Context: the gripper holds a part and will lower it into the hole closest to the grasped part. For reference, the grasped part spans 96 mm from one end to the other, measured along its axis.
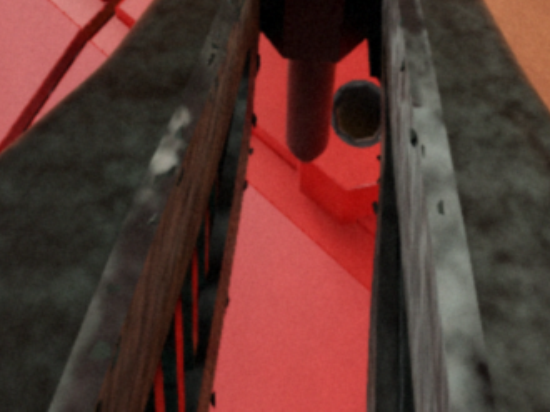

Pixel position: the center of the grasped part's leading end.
(306, 154)
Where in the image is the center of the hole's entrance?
(360, 112)
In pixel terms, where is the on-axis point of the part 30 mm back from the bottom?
(313, 44)
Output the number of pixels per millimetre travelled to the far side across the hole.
6.2
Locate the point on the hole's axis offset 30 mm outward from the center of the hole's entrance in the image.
(372, 27)
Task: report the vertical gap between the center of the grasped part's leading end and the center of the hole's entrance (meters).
0.026 m
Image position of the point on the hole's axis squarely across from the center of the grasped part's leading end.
(371, 40)
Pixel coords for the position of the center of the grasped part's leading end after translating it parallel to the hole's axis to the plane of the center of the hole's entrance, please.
(302, 220)
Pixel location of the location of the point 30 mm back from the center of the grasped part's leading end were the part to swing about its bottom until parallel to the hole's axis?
(312, 51)
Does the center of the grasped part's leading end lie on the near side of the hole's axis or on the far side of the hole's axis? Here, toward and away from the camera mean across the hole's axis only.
near side
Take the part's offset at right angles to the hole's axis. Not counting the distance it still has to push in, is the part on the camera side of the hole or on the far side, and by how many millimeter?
On the camera side, 17 mm.
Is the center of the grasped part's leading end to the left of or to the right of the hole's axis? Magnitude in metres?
left, 0.008 m
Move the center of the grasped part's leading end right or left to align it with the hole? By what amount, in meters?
right, 0.008 m
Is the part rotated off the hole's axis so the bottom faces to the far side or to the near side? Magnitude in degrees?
near side, 2 degrees
